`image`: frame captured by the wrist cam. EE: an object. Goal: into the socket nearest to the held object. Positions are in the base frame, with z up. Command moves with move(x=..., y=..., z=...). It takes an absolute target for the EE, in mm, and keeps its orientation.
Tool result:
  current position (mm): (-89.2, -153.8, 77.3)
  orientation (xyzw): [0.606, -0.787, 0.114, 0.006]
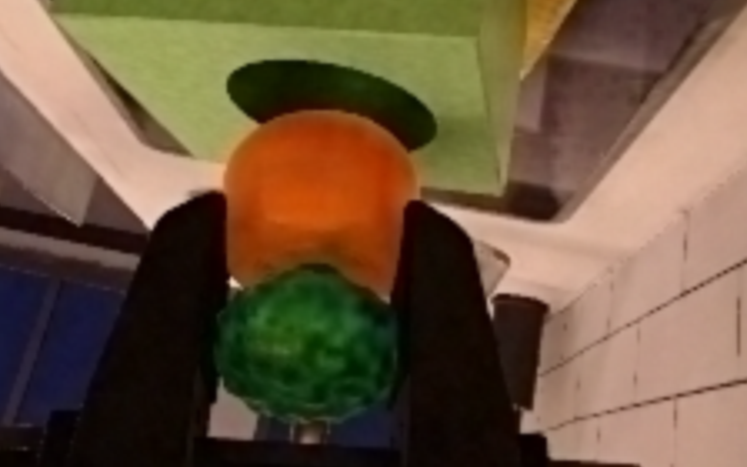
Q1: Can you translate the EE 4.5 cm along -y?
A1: move(x=-89.2, y=-198.8, z=77.3)
